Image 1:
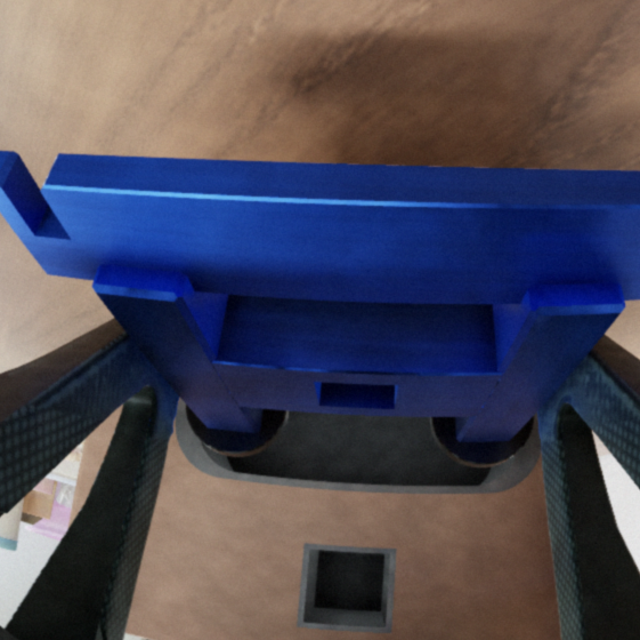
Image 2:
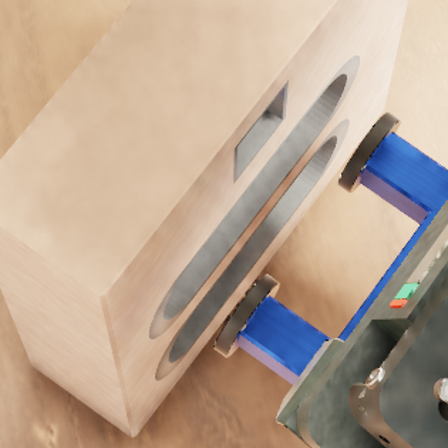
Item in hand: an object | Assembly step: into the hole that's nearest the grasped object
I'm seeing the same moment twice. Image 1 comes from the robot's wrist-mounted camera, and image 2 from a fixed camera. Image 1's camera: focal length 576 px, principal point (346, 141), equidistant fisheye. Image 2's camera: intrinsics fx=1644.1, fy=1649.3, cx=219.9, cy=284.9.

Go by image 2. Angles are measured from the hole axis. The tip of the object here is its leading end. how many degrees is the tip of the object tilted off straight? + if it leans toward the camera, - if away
+4°

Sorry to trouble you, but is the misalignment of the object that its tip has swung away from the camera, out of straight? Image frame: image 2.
No
